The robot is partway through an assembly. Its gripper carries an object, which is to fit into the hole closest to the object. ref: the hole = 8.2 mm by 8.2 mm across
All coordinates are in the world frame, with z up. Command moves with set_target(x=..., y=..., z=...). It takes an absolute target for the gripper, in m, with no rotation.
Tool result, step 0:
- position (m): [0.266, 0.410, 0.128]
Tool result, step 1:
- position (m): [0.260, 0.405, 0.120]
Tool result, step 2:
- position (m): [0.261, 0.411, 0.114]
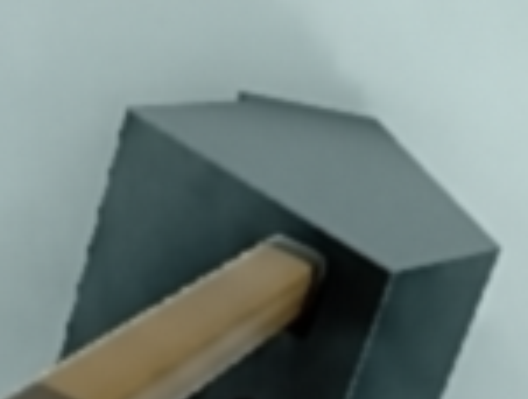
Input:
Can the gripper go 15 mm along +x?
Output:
set_target(x=0.276, y=0.411, z=0.114)
